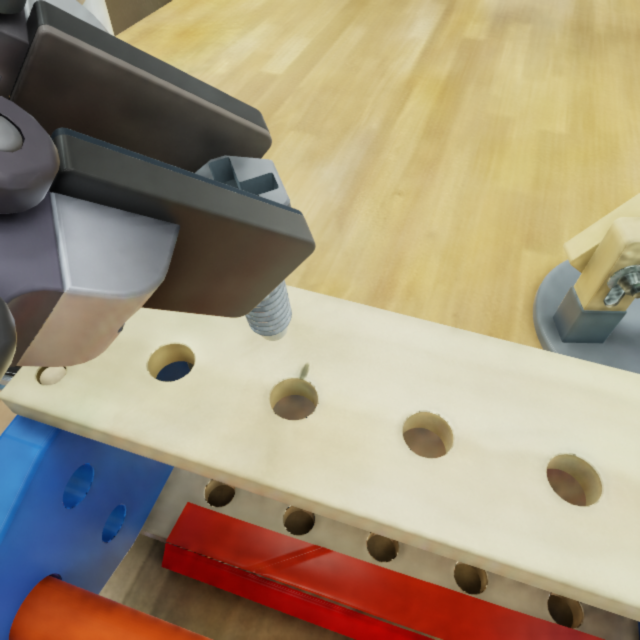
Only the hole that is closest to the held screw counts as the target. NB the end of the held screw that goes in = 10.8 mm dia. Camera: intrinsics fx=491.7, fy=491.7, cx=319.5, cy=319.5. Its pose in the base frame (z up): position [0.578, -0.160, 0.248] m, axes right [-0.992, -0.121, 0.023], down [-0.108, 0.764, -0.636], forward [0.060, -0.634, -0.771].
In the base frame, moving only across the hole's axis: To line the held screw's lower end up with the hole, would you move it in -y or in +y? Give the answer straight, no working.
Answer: +y
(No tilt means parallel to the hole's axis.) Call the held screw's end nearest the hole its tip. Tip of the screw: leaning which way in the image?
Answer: Right
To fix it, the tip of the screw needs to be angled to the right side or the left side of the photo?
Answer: It needs to be angled to the left side.
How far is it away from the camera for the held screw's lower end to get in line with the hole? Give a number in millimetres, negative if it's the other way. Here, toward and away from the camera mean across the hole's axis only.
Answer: -4.0
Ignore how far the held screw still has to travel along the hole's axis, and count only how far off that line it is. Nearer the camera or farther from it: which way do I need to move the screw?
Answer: Nearer the camera.
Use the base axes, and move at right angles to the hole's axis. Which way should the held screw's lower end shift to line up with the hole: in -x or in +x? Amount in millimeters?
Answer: 5.1 mm -x
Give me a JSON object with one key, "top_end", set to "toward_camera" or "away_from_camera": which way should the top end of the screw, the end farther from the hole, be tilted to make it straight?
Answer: {"top_end": "away_from_camera"}
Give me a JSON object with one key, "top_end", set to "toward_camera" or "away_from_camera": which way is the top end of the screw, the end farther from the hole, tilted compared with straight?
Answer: {"top_end": "toward_camera"}
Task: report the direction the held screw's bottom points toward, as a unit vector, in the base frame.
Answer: [-0.05, -0.23, -0.97]
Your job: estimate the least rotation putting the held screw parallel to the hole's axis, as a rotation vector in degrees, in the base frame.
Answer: [13, -3, 0]
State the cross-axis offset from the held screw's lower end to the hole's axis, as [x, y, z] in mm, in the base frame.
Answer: [-5.1, 3.0, 0.0]
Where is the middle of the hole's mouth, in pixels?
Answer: (293, 398)
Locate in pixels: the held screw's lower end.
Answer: (273, 329)
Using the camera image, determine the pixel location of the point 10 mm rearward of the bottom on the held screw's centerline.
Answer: (268, 310)
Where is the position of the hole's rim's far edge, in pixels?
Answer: (292, 377)
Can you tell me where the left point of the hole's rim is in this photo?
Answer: (269, 399)
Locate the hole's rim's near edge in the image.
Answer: (295, 420)
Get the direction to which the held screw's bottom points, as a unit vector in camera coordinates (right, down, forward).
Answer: [0.05, 0.45, 0.89]
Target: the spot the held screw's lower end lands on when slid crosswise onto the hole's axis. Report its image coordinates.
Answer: (291, 340)
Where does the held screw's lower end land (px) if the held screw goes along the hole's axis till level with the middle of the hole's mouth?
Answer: (278, 387)
